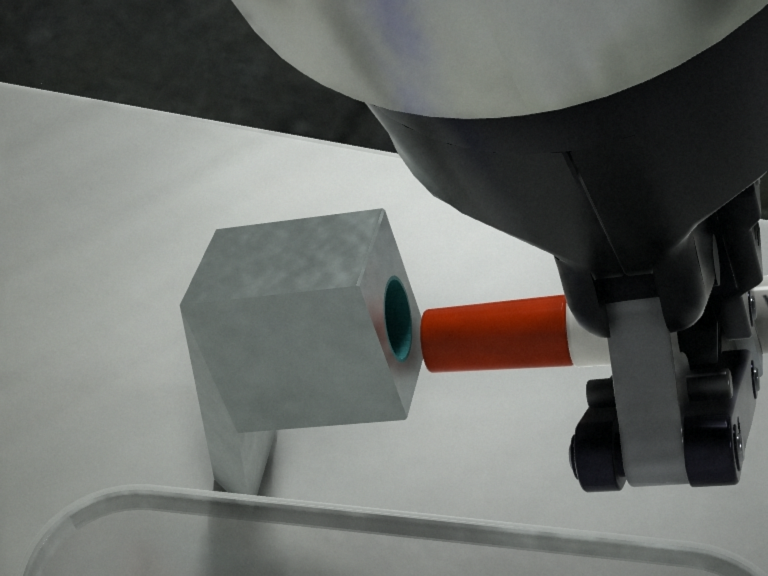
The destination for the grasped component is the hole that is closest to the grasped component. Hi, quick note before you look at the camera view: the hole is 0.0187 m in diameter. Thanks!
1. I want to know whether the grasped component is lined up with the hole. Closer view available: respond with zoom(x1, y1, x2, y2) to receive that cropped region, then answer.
zoom(330, 170, 600, 440)
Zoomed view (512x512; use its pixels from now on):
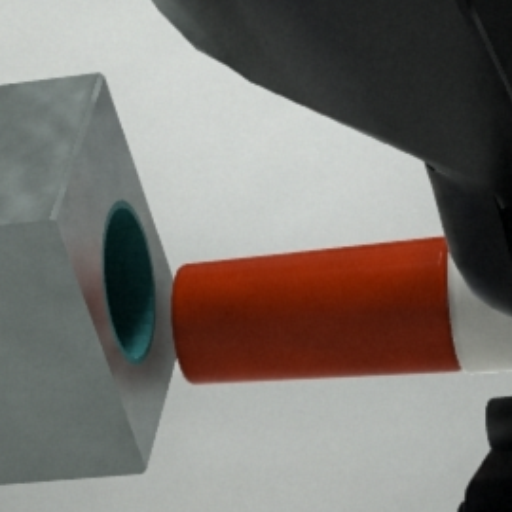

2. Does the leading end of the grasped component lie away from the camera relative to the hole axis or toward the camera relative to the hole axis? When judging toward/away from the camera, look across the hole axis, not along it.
away

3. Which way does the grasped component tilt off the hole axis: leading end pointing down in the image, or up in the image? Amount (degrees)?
up, 1 degree

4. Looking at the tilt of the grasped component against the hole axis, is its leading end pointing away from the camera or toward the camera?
toward

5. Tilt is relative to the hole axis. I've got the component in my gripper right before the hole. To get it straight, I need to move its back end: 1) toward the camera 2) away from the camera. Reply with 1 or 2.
1

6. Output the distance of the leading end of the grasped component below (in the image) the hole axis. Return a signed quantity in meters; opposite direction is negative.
0.0060

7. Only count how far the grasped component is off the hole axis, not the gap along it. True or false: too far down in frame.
True

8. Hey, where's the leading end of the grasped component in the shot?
(184, 324)

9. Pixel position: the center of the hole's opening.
(129, 282)

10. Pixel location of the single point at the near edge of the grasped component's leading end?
(169, 326)

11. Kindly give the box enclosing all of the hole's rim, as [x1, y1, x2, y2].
[104, 207, 153, 357]

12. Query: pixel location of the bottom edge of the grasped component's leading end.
(189, 385)

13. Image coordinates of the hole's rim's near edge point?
(105, 284)

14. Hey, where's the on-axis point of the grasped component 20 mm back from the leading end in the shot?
(339, 312)

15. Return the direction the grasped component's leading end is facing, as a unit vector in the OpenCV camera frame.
[-0.96, 0.09, 0.27]

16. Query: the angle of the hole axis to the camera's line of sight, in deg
72 degrees

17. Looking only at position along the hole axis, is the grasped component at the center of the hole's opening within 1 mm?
no

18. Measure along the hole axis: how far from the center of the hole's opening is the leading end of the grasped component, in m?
0.0035 m

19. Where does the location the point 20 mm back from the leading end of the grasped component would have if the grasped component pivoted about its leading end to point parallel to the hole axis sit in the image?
(337, 310)

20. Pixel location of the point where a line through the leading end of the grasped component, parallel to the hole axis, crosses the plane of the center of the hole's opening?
(159, 327)
